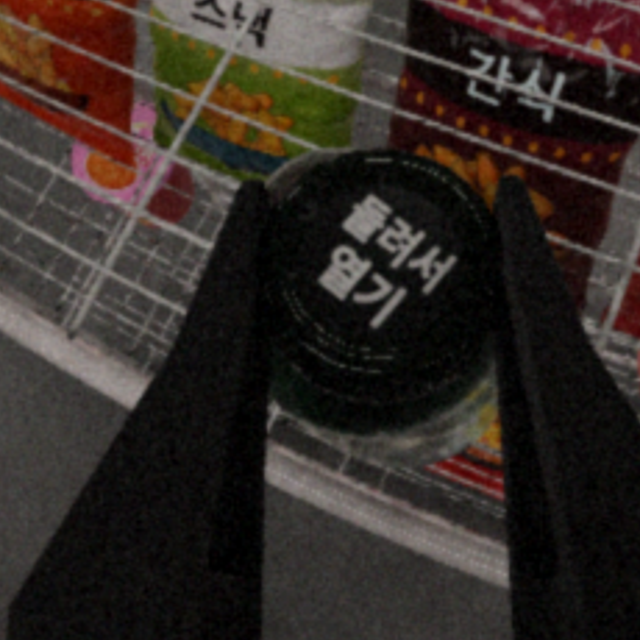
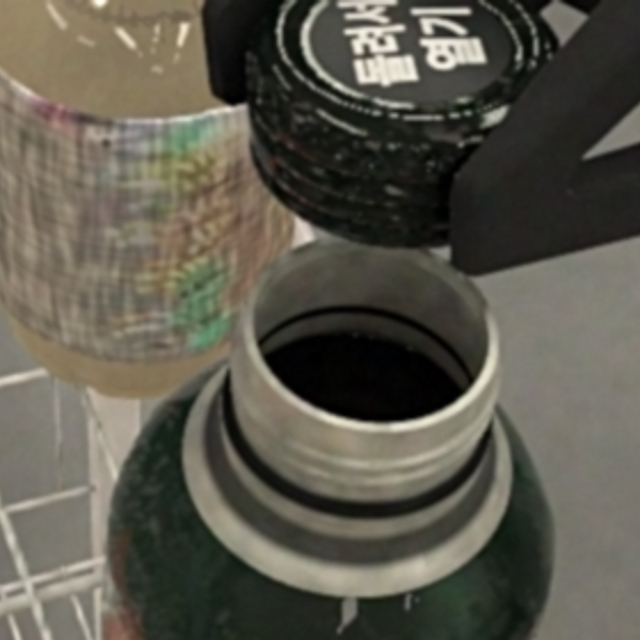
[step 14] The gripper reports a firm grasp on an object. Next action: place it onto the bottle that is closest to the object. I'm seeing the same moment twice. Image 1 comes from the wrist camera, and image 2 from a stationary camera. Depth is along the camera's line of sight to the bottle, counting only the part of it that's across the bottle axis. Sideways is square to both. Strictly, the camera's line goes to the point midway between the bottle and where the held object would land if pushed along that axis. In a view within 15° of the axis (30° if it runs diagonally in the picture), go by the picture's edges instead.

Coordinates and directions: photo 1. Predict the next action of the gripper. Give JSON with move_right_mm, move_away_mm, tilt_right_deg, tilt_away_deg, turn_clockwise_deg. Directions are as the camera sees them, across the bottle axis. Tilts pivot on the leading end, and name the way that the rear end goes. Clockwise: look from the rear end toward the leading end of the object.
{"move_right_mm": -2.3, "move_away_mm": 18.7, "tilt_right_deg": -6, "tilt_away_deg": 4, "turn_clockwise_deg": 0}
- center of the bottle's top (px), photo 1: (330, 225)
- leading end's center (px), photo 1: (380, 289)
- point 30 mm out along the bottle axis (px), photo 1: (294, 160)
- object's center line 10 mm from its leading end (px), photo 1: (380, 272)
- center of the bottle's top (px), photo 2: (373, 327)
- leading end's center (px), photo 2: (403, 150)
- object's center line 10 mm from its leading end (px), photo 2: (407, 83)
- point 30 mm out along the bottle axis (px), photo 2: (407, 149)
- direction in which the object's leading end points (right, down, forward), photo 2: [-0.09, 0.66, 0.74]
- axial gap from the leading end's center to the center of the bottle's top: 12.2 mm
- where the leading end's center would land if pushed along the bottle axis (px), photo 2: (390, 218)
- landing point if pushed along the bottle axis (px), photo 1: (390, 307)
